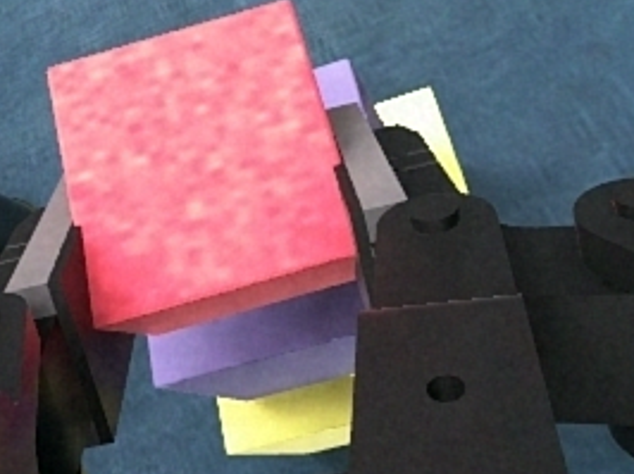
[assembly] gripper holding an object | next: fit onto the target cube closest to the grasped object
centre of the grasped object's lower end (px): (232, 200)
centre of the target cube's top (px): (255, 213)
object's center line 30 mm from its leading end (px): (202, 161)
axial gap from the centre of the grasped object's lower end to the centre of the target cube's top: 16.4 mm
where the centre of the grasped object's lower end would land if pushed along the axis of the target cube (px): (262, 223)
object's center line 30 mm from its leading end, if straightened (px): (159, 144)
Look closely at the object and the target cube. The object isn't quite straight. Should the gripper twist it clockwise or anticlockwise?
clockwise
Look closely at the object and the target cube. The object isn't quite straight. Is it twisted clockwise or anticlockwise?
anticlockwise
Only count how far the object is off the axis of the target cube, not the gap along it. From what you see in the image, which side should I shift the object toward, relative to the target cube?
The left
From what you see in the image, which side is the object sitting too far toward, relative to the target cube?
The right
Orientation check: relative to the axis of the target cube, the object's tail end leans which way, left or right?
right
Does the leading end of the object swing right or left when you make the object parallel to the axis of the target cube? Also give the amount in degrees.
right, 12°
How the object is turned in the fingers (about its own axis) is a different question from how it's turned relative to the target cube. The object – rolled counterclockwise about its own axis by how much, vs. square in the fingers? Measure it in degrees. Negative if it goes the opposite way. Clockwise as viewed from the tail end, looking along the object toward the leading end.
3
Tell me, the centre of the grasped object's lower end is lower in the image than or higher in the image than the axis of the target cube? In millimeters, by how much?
lower, 1.9 mm
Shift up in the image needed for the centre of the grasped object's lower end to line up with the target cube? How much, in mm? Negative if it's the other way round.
1.9
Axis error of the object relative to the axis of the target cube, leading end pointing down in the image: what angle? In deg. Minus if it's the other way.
-6
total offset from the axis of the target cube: 2.3 mm
